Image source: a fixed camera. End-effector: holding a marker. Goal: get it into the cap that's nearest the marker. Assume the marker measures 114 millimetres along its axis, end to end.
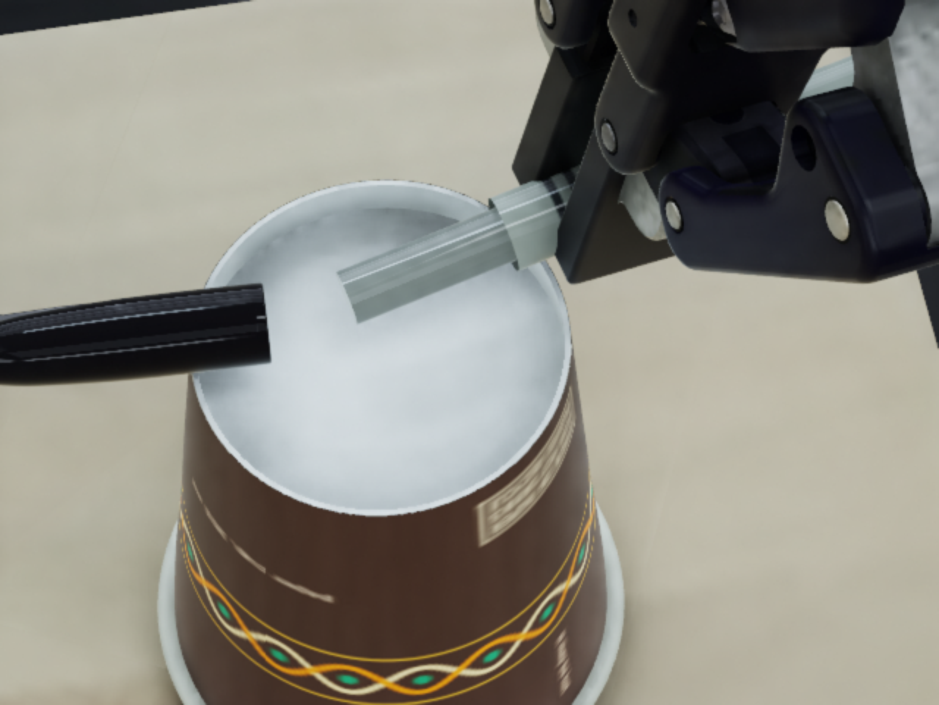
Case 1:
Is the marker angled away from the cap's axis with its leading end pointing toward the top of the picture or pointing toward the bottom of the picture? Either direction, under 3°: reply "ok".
down
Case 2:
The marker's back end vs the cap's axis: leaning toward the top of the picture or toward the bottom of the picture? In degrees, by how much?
up, 15.5°
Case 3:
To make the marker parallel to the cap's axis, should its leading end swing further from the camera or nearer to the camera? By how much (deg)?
further, 2.0°
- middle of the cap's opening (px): [267, 323]
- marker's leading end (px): [346, 298]
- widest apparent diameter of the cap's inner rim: 66 px
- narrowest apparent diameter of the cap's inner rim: 1 px
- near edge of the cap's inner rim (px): [267, 323]
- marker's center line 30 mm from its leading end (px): [522, 227]
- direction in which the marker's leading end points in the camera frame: [-0.92, 0.38, -0.10]
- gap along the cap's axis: 0.0128 m
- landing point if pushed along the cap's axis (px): [265, 307]
